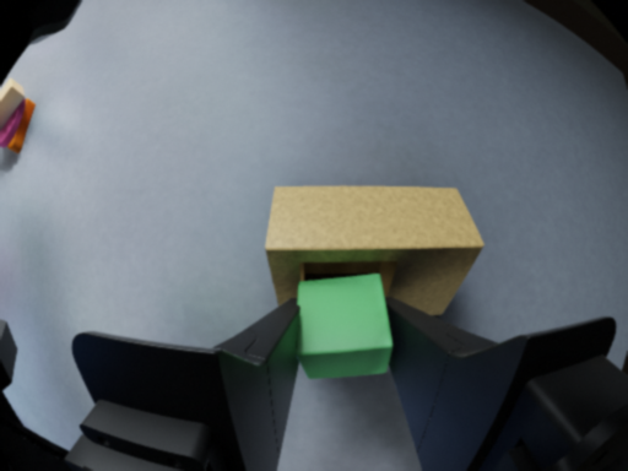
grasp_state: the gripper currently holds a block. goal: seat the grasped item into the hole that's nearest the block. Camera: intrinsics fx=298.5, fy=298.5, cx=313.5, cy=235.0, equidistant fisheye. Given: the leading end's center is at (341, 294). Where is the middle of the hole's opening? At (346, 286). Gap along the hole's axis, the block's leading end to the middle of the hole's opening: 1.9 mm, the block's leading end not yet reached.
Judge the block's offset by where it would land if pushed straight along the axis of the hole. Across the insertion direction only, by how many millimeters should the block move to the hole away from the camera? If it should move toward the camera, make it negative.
-1.8 mm
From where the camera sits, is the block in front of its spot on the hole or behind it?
behind
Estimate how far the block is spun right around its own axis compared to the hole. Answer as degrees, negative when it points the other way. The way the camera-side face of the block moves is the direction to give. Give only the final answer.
-6.8
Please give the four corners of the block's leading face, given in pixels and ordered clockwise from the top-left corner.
(299, 277), (379, 270), (377, 307), (309, 313)
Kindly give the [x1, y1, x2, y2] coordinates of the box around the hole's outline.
[299, 260, 398, 307]
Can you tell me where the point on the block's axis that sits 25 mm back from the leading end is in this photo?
(345, 354)
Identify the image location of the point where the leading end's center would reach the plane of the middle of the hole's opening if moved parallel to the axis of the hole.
(341, 289)
